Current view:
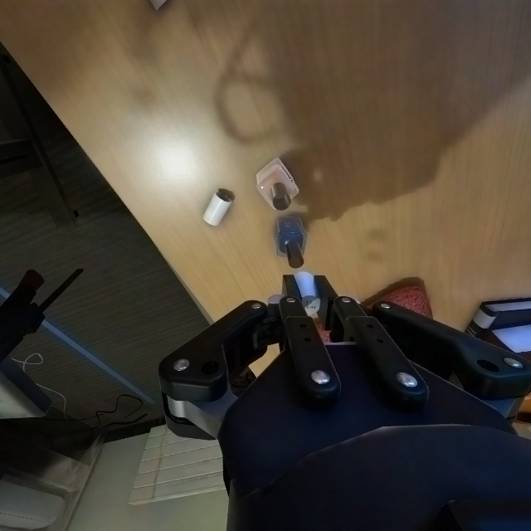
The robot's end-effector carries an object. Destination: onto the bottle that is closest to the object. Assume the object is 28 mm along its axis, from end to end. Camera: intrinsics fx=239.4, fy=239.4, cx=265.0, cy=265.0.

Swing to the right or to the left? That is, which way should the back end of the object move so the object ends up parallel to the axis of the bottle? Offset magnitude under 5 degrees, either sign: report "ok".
ok

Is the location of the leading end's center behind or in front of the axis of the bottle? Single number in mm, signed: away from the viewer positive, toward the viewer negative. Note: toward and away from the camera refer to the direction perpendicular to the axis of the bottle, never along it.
-1.7

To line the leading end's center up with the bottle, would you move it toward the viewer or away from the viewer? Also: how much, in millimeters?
away, 1.7 mm

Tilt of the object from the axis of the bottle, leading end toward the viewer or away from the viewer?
away

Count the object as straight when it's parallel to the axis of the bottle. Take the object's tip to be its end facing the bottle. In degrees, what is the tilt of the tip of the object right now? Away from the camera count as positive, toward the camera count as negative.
+5°

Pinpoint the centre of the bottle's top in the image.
(296, 262)

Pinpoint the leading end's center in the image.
(302, 281)

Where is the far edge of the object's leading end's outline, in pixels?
(304, 290)

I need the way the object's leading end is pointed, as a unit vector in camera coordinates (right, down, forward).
[-0.01, -0.50, 0.87]

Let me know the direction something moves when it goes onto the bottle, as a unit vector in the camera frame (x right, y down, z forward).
[-0.05, -0.57, 0.82]

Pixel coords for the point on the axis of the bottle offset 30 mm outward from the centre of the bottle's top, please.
(302, 284)

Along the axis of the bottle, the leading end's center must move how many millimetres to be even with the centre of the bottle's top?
28.2 mm

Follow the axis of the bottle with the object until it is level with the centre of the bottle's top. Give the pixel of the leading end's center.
(296, 260)

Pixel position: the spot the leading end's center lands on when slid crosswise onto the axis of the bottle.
(302, 283)
